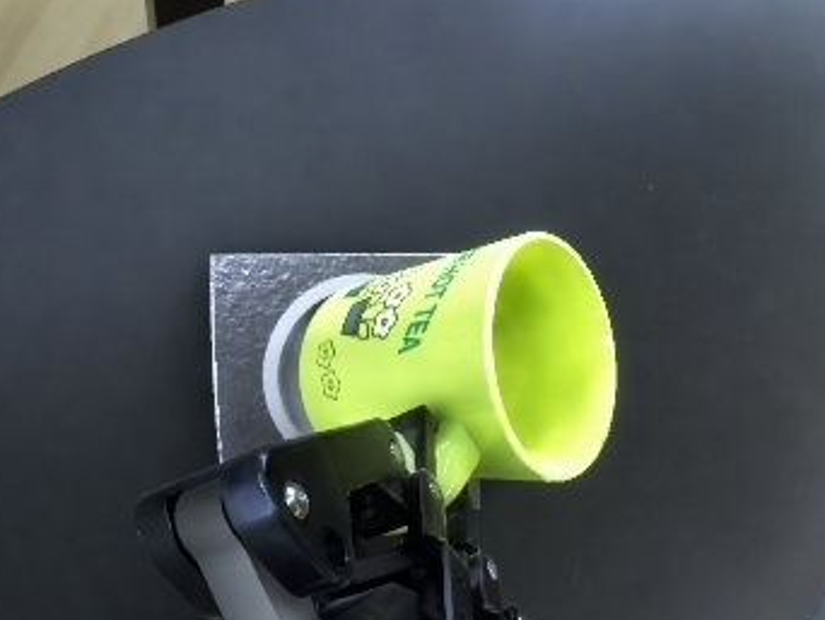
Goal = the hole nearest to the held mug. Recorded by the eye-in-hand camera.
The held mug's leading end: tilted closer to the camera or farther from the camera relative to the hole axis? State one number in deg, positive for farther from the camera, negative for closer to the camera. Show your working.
Leading end at [375, 376]
50 mm back along its center line: [461, 367]
If it were straight, that would be at [413, 385]
The difference has a component of 47.5 px farther from the camera
At about 2.46 px/mm, that's 47.5 / 2.46 = 19.3 mm
Its rear end leans asin(19.3 / 50) = 23° that way, so its leading end points closer to the camera
Final answer: -23

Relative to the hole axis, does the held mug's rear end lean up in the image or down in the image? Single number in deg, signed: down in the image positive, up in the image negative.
-13

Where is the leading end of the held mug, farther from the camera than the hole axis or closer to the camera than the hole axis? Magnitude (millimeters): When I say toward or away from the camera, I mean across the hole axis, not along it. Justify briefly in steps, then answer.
Leading end at [375, 376], hole at [366, 375]
Gap along the axis ≈ 18.1 mm
Pushed straight in, it lands at [364, 373]
Its miss has a component of 2.4 px closer to the camera
Scale that way ≈ 2.02 px/mm
Offset = 2.4 / 2.02 = 1.2 mm
Final answer: 1.2 mm closer

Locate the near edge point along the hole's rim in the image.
[280, 353]

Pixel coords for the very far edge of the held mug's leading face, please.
[437, 399]

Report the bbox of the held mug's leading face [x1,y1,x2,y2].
[297, 284, 438, 469]

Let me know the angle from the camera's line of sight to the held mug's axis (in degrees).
42

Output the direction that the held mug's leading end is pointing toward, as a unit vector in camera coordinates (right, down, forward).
[-0.73, 0.22, 0.65]

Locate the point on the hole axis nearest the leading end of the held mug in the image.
[377, 378]
